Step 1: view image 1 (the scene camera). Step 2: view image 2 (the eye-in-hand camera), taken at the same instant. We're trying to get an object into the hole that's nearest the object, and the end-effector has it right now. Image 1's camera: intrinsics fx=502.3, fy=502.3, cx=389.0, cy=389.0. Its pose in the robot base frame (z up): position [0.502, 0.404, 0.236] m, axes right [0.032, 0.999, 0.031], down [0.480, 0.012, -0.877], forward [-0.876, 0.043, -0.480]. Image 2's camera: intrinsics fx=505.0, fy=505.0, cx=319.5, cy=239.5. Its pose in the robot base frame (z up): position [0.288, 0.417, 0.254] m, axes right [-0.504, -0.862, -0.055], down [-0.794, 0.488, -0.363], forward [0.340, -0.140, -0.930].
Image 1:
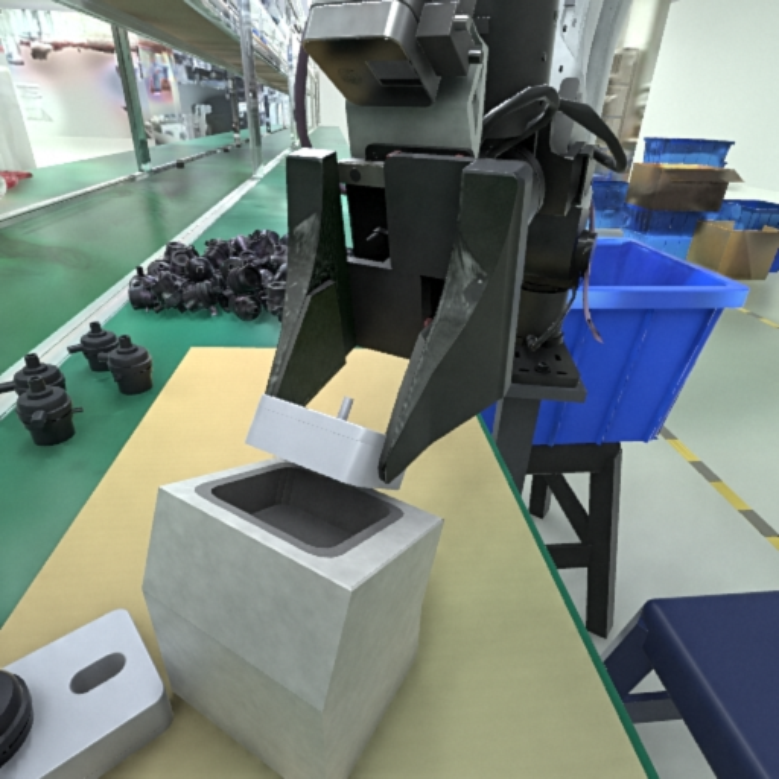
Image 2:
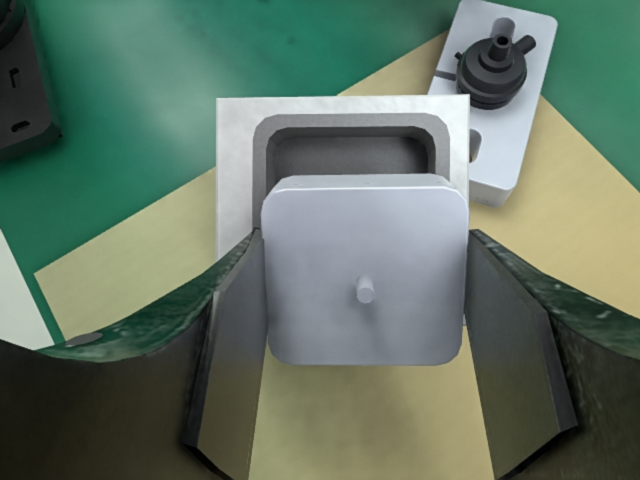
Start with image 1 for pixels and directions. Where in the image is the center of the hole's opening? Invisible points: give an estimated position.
(305, 501)
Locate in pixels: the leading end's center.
(325, 467)
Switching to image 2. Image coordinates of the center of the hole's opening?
(349, 206)
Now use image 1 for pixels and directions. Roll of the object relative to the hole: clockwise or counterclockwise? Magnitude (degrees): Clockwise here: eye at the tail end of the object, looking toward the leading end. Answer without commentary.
Counterclockwise, 1°
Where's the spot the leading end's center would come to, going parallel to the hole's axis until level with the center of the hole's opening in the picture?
(320, 488)
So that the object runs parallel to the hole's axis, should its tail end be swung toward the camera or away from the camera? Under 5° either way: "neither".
Toward
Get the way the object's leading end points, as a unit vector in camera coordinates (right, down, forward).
[-0.32, 0.94, -0.09]
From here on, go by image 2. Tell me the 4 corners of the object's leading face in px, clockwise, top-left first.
(270, 175), (454, 173), (446, 333), (277, 332)
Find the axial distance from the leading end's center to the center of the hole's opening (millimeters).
9.6 mm
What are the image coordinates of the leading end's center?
(361, 257)
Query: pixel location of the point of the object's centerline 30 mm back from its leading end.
(365, 294)
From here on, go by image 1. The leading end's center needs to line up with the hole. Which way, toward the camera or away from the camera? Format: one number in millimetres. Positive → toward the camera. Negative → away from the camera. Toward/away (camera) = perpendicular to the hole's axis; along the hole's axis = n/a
16.0
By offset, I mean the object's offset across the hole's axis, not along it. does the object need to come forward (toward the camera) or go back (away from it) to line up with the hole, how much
forward, 16.0 mm
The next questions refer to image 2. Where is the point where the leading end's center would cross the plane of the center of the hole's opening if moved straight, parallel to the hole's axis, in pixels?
(361, 256)
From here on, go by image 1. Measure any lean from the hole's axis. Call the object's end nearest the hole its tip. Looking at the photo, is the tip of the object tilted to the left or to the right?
To the left.
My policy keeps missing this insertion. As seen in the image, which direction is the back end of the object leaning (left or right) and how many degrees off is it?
Right, 7 degrees
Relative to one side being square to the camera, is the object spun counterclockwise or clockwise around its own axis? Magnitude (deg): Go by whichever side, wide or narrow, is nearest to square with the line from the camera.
Clockwise, 29°
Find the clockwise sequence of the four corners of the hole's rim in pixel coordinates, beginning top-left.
(202, 490), (291, 464), (396, 510), (324, 553)
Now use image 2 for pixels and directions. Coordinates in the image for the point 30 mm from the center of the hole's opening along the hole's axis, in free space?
(347, 201)
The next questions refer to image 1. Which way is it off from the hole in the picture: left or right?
Right
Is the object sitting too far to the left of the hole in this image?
No
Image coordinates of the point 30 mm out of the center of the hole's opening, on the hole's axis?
(320, 428)
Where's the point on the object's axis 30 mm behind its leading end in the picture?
(348, 400)
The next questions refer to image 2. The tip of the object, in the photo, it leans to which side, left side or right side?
left
